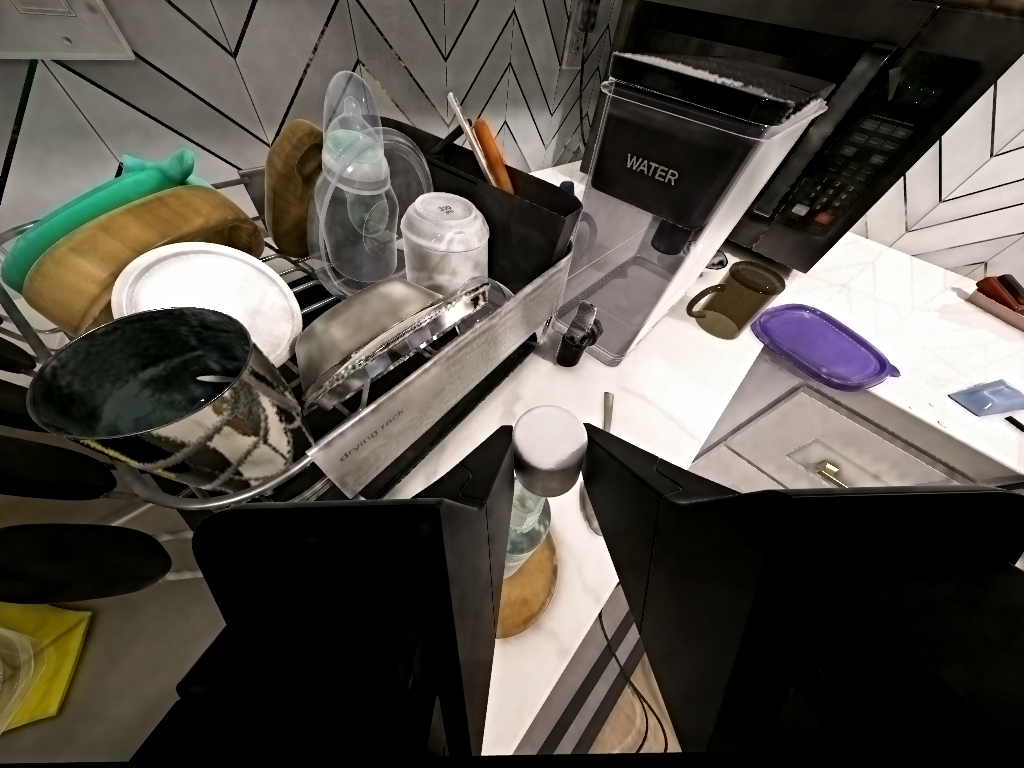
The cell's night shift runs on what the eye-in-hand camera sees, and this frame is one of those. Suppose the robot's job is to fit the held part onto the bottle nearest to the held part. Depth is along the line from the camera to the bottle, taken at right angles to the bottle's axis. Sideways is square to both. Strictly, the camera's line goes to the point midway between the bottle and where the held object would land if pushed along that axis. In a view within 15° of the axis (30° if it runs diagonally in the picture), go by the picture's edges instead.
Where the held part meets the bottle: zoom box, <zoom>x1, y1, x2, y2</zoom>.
<zoom>480, 420, 600, 540</zoom>
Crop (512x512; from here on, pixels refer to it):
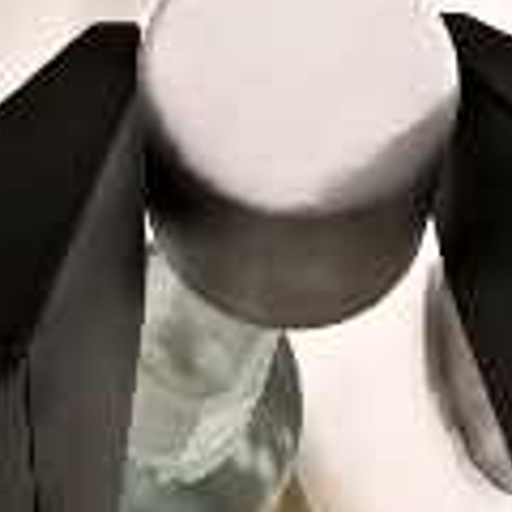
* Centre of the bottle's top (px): (196, 326)
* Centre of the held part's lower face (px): (285, 191)
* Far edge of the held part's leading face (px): (340, 80)
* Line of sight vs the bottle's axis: 20°
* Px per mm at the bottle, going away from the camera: 9.5
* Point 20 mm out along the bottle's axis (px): (231, 256)
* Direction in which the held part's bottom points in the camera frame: [0.05, 0.63, 0.77]
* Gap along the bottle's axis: 35 mm
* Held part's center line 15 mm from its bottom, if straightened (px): (328, 109)
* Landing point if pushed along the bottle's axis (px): (213, 325)

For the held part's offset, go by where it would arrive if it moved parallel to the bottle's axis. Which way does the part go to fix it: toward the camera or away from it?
Toward the camera, 1 mm.

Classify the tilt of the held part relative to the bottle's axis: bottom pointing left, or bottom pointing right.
Right

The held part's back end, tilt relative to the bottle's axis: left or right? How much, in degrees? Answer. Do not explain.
Left, 9°
